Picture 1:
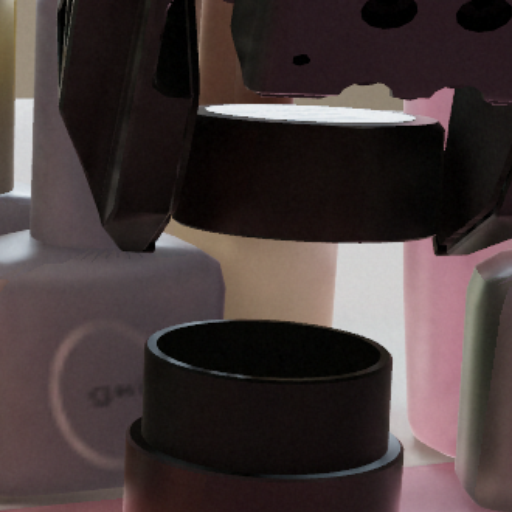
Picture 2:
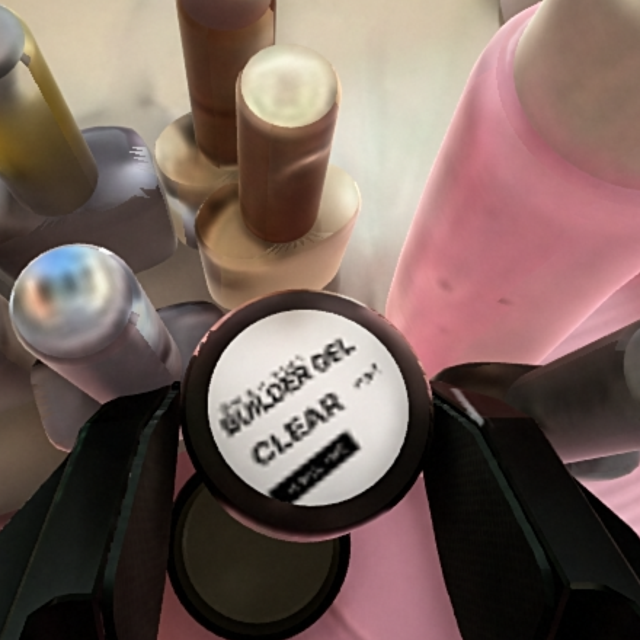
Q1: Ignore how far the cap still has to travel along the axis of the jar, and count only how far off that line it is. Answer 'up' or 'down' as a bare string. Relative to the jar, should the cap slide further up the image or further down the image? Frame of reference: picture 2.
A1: down

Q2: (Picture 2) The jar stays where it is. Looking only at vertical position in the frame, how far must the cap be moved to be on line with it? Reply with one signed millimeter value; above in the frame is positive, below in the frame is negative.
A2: -19.6 mm

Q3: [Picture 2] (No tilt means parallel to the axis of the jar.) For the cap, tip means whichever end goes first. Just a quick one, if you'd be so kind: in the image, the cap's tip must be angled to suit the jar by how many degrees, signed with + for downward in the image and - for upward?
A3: -5°

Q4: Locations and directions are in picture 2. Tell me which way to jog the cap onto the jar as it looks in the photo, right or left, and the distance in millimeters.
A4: Left, 7.1 millimeters

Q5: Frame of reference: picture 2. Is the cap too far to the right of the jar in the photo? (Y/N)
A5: Y
